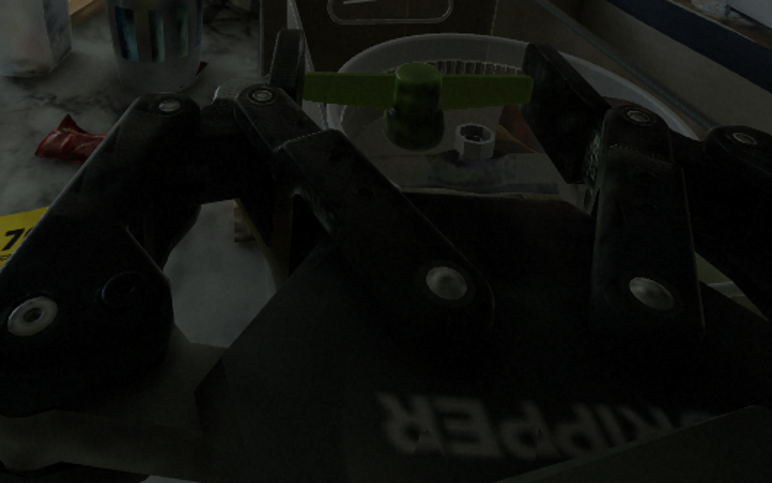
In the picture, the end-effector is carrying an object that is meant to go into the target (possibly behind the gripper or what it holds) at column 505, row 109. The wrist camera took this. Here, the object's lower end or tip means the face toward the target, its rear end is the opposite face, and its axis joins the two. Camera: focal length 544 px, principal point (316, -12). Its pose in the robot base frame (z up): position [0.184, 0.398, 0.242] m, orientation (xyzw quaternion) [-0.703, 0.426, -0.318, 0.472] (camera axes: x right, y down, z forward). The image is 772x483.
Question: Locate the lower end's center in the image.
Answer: (412, 136)
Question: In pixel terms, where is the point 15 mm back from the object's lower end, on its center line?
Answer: (416, 92)
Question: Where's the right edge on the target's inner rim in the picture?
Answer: (700, 150)
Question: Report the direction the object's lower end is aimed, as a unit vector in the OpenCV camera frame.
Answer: [-0.02, 0.93, 0.37]
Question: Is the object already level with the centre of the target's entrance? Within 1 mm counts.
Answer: yes
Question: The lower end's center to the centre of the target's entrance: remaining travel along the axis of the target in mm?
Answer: 0.2 mm
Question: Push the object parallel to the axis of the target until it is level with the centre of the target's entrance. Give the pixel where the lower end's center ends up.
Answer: (412, 136)
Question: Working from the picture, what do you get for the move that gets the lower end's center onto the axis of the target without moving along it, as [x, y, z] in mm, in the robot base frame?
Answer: [29.2, -22.5, 0.0]
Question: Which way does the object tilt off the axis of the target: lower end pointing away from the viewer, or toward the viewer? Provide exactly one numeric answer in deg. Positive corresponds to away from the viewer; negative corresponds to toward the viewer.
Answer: 1.5
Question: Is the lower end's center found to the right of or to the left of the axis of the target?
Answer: left
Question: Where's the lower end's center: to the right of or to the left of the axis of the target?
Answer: left
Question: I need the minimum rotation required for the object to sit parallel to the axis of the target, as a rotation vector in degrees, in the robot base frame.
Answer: [1, 2, 0]
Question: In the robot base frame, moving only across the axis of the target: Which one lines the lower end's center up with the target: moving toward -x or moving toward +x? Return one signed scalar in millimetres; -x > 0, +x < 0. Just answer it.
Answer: -29.2
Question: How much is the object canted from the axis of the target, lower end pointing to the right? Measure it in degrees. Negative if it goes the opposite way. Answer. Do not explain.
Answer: 1.1
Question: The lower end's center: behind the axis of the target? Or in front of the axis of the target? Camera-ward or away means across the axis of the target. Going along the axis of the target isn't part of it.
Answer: in front
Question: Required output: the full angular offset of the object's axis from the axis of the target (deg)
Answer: 1.9 degrees
